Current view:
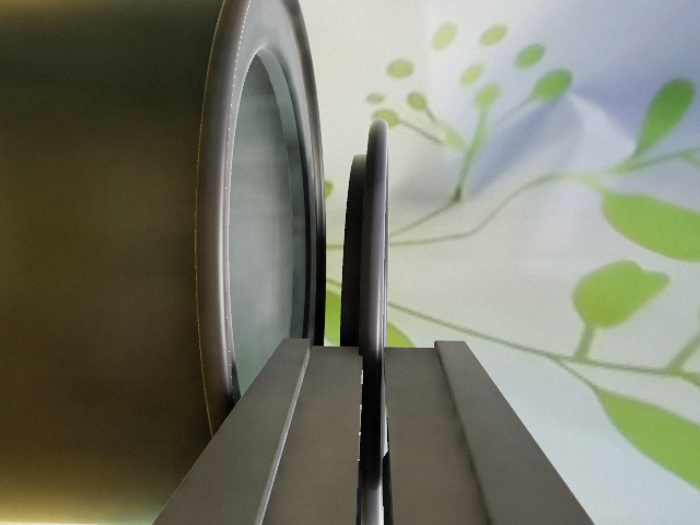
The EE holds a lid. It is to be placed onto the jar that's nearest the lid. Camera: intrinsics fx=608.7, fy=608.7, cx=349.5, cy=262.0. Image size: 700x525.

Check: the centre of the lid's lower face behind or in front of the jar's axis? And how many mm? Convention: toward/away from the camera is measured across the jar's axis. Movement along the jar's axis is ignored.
Behind, 11.8 mm
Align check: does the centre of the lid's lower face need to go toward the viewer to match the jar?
Yes
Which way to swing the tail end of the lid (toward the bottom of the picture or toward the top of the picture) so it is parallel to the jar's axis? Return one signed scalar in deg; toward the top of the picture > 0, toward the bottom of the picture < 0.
1
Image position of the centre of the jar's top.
[296, 250]
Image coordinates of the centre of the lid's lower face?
[355, 329]
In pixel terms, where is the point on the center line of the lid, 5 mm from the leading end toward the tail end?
[378, 329]
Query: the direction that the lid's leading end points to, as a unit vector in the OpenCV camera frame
[-1.00, -0.02, 0.07]
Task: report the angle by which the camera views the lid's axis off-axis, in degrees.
86°
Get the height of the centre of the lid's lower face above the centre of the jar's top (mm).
10.7 mm
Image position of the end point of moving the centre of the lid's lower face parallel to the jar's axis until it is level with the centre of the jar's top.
[305, 328]
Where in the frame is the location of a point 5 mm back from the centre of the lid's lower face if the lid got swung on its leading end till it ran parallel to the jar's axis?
[378, 329]
